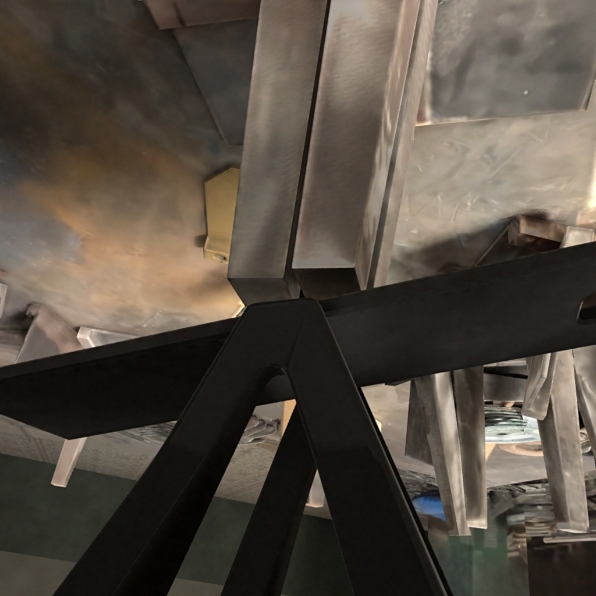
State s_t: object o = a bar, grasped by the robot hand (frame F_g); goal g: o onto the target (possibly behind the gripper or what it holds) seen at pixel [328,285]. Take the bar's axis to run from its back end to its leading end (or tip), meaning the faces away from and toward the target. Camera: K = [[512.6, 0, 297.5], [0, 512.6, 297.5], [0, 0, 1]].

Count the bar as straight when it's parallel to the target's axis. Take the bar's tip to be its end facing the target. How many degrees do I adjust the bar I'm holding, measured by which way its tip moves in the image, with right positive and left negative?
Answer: 13°
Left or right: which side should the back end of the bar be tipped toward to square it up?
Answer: Left
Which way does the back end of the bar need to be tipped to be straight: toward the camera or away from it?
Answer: The back end needs to be tipped away from the camera.
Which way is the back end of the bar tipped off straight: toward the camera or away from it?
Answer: The back end is tipped toward the camera.
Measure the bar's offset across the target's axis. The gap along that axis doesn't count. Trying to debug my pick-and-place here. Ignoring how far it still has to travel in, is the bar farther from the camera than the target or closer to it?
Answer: Closer
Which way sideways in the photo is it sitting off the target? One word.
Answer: left
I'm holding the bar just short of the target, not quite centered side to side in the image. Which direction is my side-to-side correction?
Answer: Rightward.
